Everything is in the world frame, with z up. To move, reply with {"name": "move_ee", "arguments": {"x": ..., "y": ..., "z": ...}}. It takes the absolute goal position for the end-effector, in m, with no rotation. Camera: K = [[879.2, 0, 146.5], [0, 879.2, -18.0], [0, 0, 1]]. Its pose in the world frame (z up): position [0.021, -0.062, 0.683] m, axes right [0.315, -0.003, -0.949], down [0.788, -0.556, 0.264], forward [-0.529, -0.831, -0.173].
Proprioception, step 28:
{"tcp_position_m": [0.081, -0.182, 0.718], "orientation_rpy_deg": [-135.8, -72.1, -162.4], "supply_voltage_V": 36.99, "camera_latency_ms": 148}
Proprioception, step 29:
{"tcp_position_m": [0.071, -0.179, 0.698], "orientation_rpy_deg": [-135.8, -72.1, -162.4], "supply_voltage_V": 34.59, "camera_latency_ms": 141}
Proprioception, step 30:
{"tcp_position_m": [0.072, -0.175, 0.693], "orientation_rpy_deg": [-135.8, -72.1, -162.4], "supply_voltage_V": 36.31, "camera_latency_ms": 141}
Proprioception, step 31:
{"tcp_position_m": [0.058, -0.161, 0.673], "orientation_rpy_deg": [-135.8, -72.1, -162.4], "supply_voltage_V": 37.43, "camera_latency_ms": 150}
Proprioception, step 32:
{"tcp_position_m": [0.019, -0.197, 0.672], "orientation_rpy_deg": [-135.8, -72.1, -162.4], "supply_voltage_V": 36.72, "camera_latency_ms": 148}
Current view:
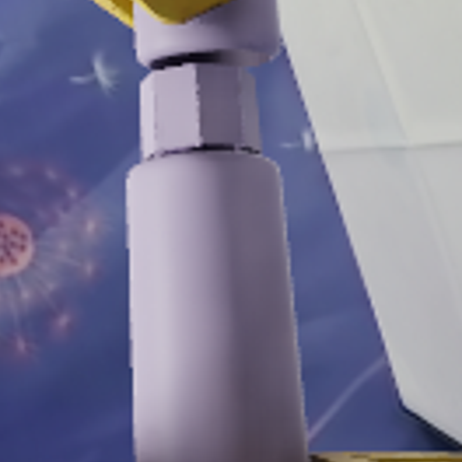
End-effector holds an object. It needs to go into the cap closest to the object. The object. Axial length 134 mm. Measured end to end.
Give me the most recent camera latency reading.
148 ms
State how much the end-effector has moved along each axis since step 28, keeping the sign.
[-0.062, -0.015, -0.046]
